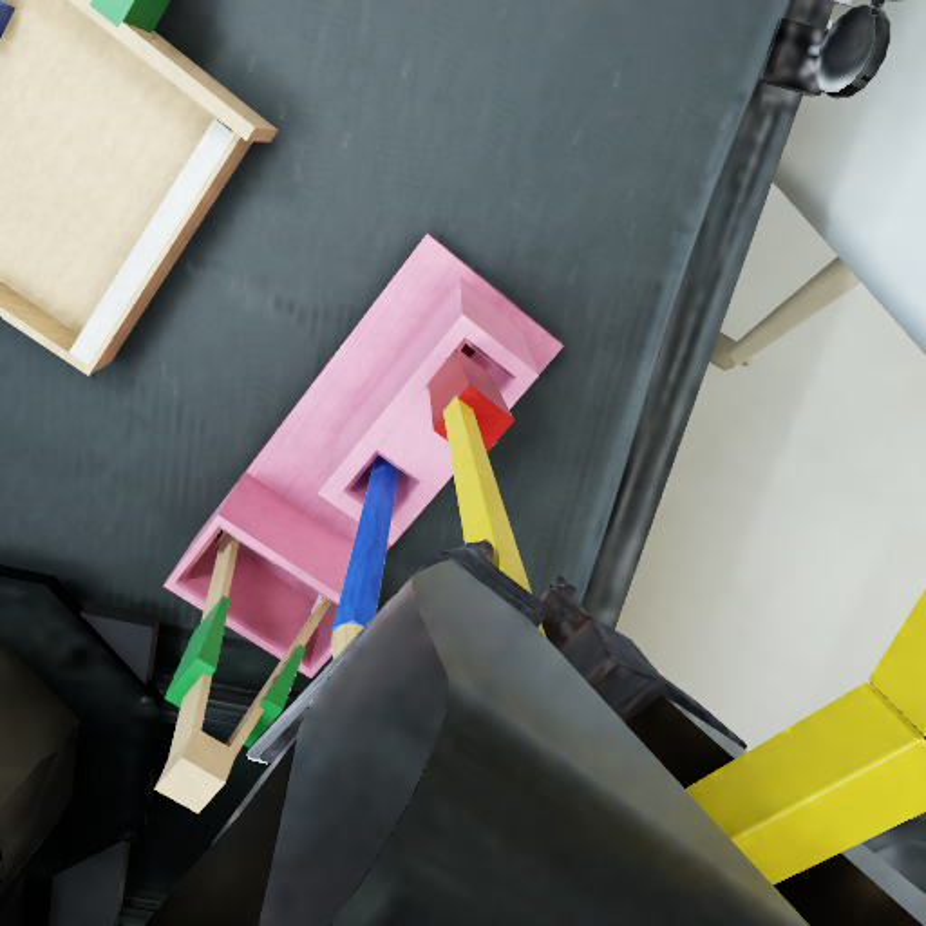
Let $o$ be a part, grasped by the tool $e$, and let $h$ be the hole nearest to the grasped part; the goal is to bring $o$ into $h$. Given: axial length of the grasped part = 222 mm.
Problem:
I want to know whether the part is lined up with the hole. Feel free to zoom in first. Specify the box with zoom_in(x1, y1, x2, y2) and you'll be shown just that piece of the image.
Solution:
zoom_in(330, 290, 520, 480)
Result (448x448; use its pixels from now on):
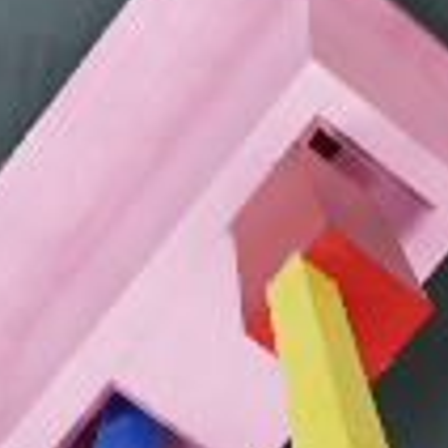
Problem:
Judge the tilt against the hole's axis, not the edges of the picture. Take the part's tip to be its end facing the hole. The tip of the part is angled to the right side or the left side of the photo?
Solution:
It is angled to the left side.
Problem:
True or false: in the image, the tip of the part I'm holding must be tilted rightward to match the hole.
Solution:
True
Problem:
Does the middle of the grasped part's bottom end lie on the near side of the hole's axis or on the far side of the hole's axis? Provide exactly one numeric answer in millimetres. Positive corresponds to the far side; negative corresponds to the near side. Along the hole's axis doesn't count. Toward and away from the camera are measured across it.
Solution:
-4.9
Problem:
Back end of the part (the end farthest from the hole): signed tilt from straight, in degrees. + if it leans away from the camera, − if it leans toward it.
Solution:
-4°
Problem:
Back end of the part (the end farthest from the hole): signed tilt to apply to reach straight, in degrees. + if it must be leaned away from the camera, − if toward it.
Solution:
4°
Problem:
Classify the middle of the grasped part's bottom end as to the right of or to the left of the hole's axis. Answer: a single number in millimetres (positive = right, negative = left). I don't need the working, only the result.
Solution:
-3.3
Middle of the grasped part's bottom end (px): [305, 213]
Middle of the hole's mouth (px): [328, 220]
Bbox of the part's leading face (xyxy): [230, 137, 380, 287]
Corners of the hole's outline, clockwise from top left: [317, 116], [433, 209], [339, 320], [224, 231]
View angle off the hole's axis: 16°
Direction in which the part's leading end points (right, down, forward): [-0.06, -0.29, 0.95]
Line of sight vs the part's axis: 12°
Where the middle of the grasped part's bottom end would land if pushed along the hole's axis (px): [304, 189]
